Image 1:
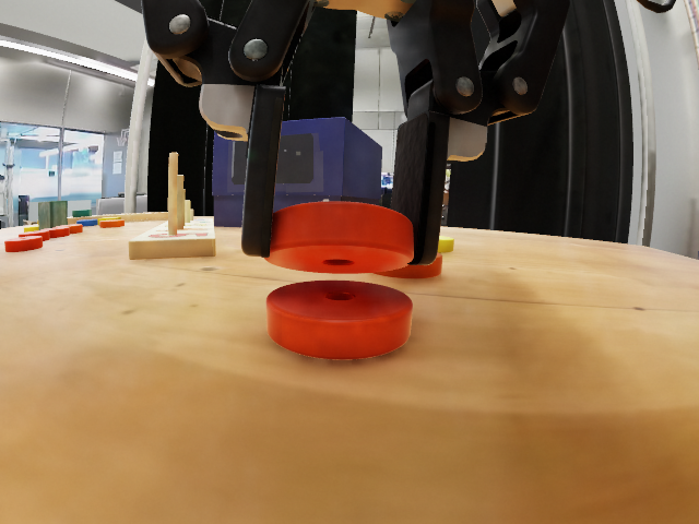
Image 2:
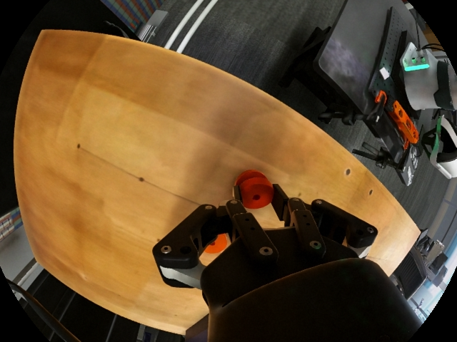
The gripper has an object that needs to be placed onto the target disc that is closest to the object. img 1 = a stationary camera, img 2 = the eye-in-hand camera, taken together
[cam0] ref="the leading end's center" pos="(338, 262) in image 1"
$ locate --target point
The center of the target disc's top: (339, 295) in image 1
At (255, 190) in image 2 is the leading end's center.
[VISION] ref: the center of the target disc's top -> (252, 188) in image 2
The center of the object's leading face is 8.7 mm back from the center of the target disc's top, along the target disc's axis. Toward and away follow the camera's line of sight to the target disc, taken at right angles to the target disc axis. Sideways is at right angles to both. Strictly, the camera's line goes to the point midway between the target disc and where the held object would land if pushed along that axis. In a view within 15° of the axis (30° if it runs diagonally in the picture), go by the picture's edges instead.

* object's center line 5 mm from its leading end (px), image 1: (338, 242)
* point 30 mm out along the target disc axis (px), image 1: (343, 175)
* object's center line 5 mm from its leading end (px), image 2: (255, 194)
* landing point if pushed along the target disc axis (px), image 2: (253, 187)
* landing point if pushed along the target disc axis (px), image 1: (337, 296)
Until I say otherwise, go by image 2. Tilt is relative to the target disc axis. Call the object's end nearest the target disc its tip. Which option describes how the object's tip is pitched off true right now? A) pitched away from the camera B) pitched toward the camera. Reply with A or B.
B
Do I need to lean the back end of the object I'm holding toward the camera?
Yes.
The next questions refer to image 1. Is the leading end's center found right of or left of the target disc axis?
left
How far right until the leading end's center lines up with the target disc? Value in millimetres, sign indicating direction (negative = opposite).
+0.6
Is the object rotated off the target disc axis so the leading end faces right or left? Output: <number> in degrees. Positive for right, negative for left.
+1
